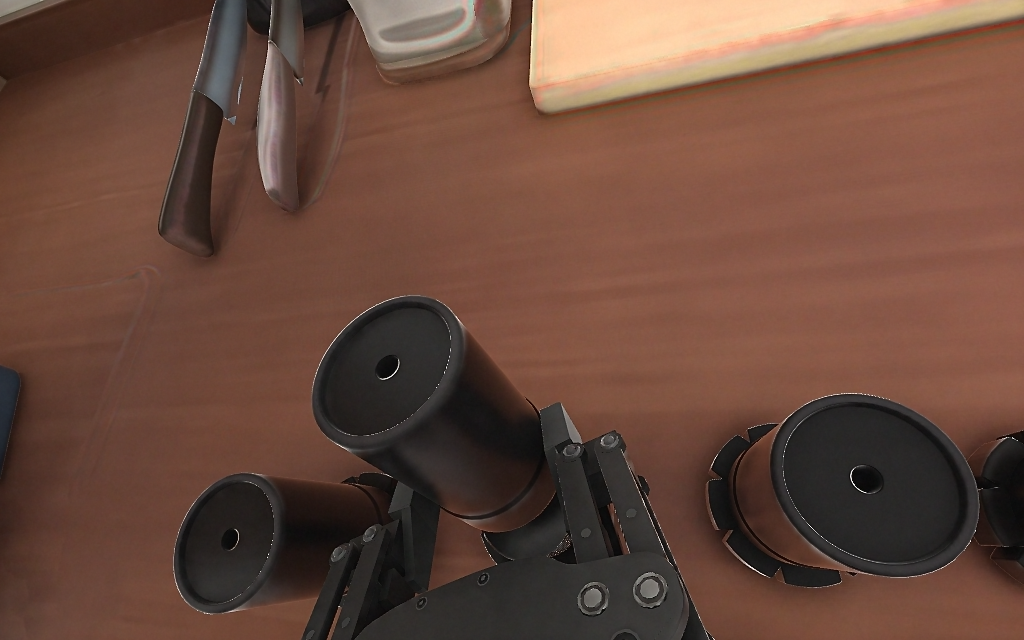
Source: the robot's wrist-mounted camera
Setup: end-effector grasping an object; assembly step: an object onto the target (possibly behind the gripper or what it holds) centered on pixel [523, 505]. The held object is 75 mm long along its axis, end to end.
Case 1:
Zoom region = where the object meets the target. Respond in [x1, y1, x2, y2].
[300, 240, 650, 590]
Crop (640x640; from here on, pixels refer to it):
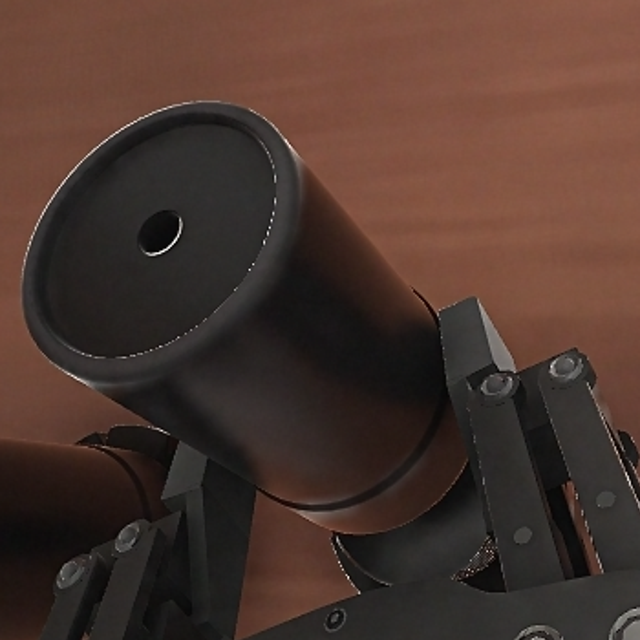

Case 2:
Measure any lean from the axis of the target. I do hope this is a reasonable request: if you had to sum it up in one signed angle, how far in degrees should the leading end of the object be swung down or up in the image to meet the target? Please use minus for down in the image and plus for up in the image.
+9°

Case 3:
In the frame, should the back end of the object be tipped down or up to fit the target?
down

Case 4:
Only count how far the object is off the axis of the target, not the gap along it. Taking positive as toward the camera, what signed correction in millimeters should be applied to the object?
+8 mm

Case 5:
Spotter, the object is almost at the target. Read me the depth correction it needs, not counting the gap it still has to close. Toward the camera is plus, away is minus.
+8 mm

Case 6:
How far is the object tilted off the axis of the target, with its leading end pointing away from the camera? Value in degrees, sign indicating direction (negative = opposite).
-8
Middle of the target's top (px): (408, 486)
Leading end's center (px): (371, 414)
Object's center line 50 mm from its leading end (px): (245, 306)
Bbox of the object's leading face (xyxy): [270, 309, 480, 535]
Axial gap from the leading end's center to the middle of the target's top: 11 mm
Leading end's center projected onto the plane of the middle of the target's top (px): (387, 420)
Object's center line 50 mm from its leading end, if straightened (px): (266, 370)
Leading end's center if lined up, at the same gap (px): (393, 483)
